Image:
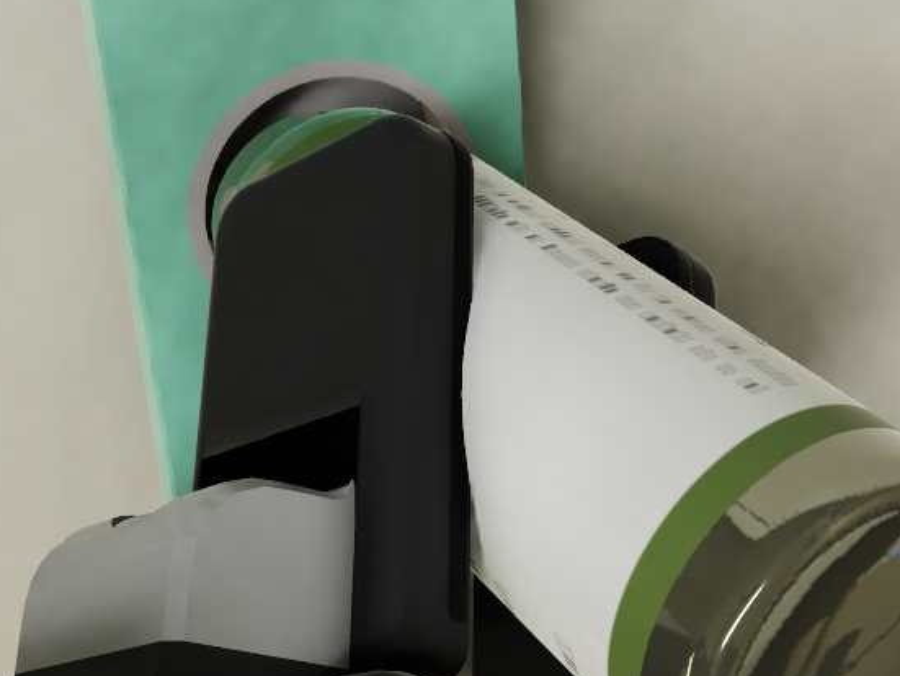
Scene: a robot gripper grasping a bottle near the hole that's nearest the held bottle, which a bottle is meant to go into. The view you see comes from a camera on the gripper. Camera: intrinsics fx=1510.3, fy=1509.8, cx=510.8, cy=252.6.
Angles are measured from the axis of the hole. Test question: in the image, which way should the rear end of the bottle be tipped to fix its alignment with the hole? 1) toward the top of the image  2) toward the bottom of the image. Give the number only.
1
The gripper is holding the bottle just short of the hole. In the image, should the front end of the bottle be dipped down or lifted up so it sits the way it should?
down
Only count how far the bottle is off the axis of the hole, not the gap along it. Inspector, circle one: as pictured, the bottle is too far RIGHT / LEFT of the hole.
Left
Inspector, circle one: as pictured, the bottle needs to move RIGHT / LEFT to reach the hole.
Right
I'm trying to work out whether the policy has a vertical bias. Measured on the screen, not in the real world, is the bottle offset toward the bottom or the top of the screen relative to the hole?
Top
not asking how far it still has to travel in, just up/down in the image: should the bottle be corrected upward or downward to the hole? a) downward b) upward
a
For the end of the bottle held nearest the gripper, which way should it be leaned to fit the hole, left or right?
left
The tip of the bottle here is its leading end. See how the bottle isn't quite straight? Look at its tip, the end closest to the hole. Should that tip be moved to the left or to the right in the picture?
Right
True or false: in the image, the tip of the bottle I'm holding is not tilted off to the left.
False
